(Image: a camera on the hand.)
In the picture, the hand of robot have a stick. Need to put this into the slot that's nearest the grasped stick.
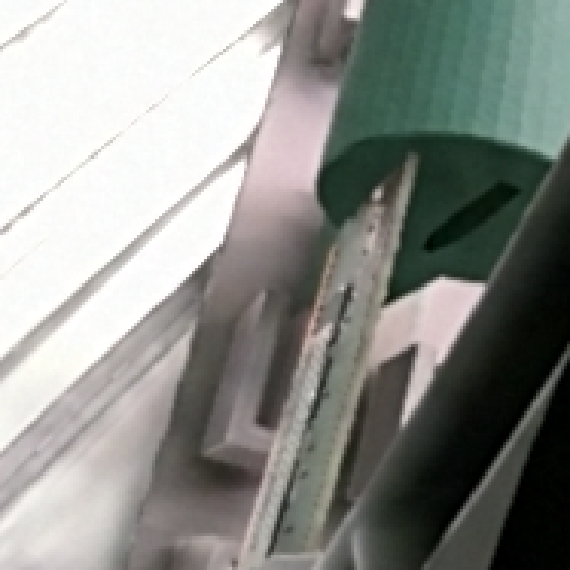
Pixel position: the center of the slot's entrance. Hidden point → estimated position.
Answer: (465, 221)

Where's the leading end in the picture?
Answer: (373, 197)

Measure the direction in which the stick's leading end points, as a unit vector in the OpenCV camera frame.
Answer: [0.27, -0.81, 0.52]

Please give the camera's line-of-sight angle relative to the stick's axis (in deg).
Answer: 57 degrees

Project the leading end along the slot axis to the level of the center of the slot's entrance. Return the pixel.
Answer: (376, 185)

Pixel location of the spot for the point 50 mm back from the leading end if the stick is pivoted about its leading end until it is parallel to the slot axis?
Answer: (300, 494)

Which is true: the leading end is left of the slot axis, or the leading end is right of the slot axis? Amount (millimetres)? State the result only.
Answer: left, 15.9 mm

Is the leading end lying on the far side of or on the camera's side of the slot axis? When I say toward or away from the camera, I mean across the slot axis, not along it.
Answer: camera's side

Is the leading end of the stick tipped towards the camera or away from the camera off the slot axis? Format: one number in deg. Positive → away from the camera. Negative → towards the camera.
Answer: 6

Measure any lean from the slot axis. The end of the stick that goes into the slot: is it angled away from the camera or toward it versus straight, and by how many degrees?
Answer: Away from the camera, 6°
